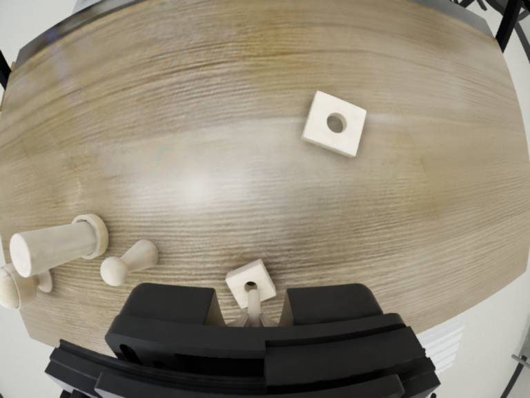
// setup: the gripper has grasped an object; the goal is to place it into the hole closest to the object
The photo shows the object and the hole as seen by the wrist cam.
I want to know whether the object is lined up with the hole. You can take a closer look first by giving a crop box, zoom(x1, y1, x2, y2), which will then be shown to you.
zoom(190, 250, 290, 350)
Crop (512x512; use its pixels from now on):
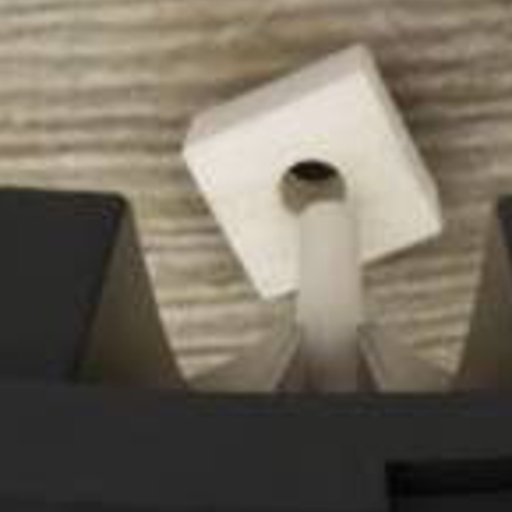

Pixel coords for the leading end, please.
(329, 218)

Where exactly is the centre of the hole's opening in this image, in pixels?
(312, 191)

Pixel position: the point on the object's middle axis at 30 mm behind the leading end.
(327, 380)

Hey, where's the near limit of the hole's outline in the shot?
(313, 160)

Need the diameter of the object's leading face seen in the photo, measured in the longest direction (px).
60 px

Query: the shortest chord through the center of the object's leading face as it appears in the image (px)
41 px

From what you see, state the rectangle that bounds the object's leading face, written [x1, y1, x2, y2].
[299, 198, 359, 238]

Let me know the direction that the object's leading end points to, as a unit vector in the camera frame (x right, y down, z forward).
[-0.03, -0.39, 0.92]

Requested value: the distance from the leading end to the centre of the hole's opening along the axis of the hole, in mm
2.4 mm

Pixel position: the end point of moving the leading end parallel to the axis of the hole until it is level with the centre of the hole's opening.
(329, 212)

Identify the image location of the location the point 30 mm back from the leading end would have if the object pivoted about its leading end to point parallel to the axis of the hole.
(327, 316)

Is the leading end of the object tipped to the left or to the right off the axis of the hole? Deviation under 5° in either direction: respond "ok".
ok

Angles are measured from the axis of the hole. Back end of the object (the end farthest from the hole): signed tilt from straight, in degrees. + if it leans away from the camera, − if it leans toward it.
21.5°

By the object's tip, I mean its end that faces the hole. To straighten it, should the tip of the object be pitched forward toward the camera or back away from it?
The tip should be pitched back away from the camera.

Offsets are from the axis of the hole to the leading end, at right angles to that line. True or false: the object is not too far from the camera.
False
